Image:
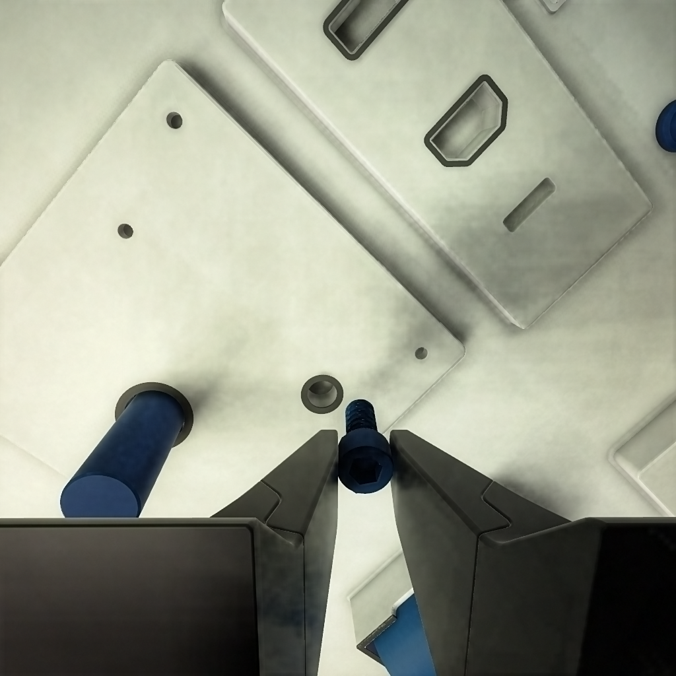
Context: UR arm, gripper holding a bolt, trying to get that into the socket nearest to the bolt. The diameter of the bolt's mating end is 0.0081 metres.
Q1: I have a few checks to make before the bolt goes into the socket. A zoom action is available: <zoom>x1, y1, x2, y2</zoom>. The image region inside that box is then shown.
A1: <zoom>300, 340, 450, 490</zoom>
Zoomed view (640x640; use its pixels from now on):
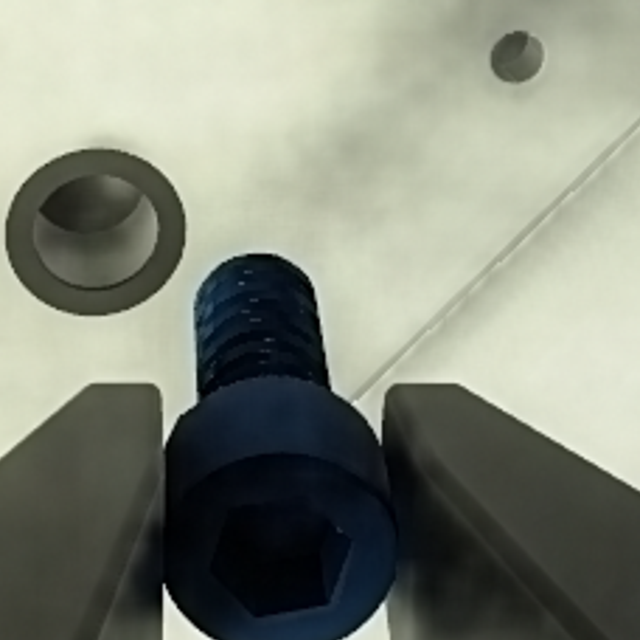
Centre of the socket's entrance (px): (95,233)
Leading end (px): (255,304)
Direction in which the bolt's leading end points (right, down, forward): [0.00, -0.31, 0.95]
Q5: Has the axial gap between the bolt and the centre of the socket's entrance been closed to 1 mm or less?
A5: No
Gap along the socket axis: 10.2 mm
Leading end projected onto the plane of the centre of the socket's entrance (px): (234,240)
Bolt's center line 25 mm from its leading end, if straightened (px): (320,513)
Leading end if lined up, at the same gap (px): (105,298)
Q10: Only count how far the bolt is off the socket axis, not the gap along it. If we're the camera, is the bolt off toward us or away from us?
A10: away from us
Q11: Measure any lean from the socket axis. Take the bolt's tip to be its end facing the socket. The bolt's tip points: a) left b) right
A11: b
